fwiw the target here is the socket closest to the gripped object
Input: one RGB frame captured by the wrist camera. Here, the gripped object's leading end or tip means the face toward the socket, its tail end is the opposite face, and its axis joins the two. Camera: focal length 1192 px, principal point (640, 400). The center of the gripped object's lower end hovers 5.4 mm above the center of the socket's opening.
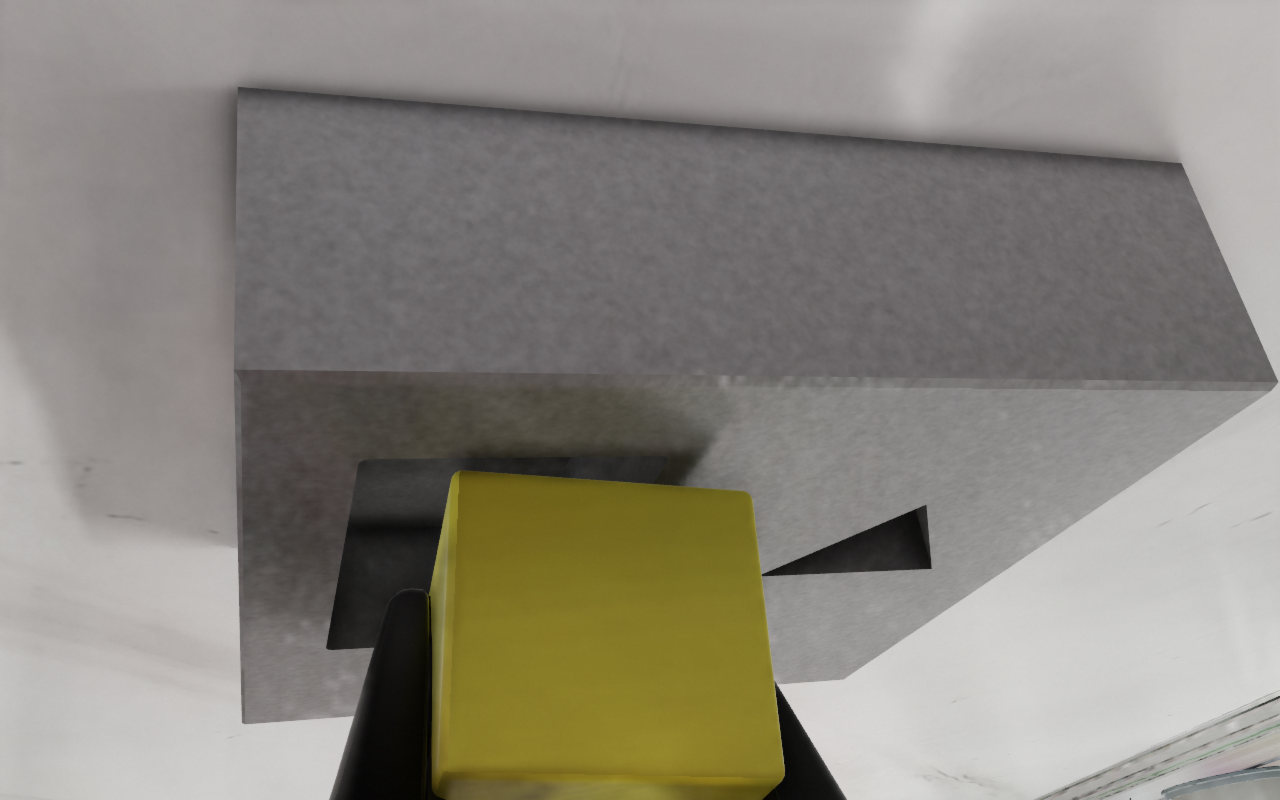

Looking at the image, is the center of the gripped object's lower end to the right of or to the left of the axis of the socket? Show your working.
Leading end at (557, 603), socket at (473, 567)
Gap along the axis ≈ 5.4 mm
Pushed straight in, it lands at (552, 558)
Its miss has a component of 78.5 px to the right
Scale that way ≈ 8.59 px/mm
Offset = 78.5 / 8.59 = 9.1 mm
=> Right
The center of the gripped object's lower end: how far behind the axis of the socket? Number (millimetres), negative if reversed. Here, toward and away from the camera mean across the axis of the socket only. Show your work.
Leading end at (557, 603), socket at (473, 567)
Gap along the axis ≈ 5.4 mm
Pushed straight in, it lands at (552, 558)
Its miss has a component of 0.8 px away from the viewer
Scale that way ≈ 2.96 px/mm
Offset = 0.8 / 2.96 = 0.3 mm
=> +0.3
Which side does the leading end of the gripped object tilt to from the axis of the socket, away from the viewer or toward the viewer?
Away
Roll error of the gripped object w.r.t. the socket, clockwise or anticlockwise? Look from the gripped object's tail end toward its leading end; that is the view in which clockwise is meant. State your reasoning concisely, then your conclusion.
Across its leading end, its midline runs from (427, 596) to (681, 609)
Matched to the socket, that would run from (427, 594) to (679, 611)
So it's rolled about 2° anticlockwise
=> Anticlockwise
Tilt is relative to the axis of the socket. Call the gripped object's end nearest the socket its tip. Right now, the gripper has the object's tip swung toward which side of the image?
Right
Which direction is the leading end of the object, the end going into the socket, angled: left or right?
right
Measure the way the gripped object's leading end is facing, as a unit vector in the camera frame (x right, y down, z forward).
[-0.05, -0.82, 0.56]
